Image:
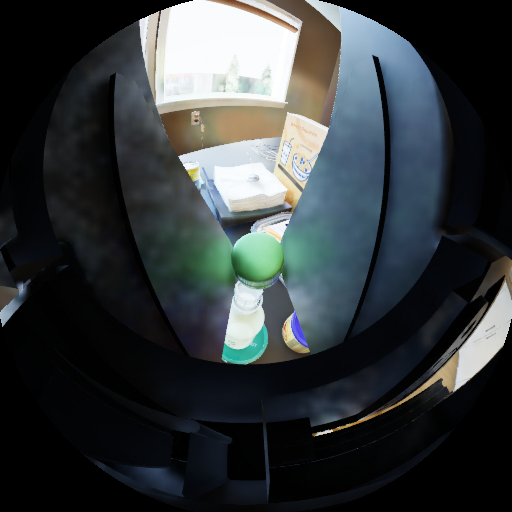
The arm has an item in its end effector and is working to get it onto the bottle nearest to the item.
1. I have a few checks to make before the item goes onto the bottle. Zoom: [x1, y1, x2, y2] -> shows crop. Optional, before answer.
[210, 220, 330, 340]
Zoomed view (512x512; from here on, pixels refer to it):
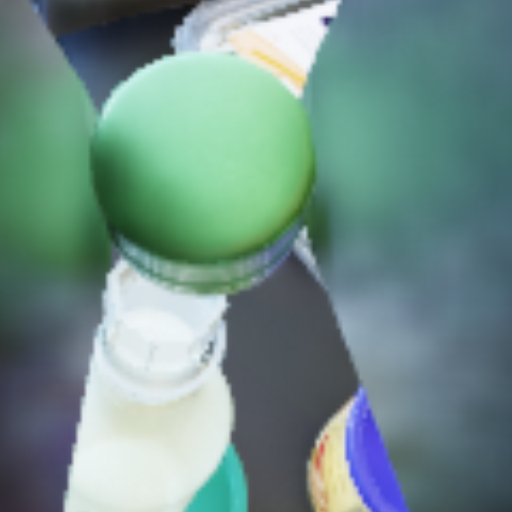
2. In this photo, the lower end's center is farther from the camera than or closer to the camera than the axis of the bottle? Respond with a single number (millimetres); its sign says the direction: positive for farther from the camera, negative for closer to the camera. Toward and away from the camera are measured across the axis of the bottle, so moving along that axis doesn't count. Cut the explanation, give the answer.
-5.4
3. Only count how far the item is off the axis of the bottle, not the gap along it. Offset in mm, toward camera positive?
5.4 mm
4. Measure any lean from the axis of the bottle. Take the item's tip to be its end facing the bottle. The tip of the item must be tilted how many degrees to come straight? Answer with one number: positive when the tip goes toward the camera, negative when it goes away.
+18°
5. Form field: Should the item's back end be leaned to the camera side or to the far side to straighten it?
The back end should be leaned 18° to the far side.
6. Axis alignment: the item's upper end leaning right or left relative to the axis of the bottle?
Left
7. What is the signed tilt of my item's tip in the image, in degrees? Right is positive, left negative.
5°
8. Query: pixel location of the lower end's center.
(204, 197)
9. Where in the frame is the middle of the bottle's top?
(167, 289)
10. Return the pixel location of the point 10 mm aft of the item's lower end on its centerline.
(203, 171)
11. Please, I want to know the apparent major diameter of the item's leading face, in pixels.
201
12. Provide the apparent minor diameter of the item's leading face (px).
190
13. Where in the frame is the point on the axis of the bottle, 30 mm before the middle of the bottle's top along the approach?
(192, 190)
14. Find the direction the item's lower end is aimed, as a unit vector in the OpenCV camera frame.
[0.02, 0.36, 0.93]
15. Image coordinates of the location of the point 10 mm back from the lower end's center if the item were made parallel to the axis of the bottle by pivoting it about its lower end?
(217, 150)
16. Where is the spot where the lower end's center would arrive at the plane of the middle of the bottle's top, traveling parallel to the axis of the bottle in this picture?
(170, 319)
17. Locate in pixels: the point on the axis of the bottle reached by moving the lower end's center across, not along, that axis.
(199, 161)
